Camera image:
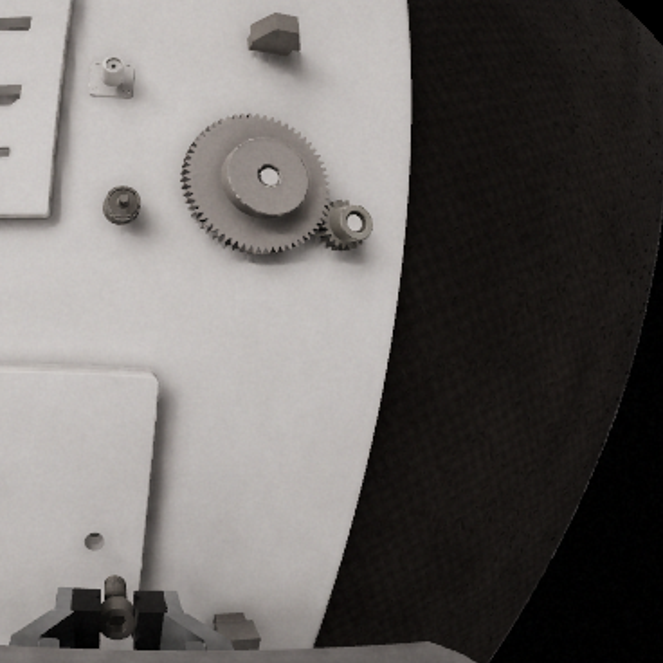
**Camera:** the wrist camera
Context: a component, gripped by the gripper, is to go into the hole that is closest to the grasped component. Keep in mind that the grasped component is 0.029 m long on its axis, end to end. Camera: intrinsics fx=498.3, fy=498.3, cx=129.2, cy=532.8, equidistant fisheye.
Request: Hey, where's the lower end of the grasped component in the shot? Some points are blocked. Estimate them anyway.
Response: (115, 584)
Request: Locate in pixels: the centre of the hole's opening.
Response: (94, 542)
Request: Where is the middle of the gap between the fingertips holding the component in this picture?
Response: (116, 604)
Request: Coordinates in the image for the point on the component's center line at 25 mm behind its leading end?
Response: (116, 619)
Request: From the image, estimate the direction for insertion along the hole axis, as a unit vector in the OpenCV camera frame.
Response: [-0.07, -0.45, 0.89]
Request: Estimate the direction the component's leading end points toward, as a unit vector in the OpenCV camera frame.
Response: [-0.05, -0.38, 0.92]
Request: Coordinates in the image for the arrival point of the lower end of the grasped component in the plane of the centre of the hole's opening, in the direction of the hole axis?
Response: (110, 536)
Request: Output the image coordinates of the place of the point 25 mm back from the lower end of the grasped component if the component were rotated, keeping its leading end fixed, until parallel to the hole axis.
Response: (118, 623)
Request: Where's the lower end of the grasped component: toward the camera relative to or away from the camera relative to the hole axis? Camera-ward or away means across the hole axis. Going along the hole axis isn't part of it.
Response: Toward
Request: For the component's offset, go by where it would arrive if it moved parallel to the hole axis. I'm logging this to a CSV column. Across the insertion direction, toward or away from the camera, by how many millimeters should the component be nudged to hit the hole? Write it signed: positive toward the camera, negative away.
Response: -2.5
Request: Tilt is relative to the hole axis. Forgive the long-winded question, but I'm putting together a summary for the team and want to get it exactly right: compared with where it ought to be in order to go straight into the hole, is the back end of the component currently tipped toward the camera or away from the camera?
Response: Toward
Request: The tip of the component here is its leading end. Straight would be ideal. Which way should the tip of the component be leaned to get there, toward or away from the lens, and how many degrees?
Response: Toward the lens, 4°
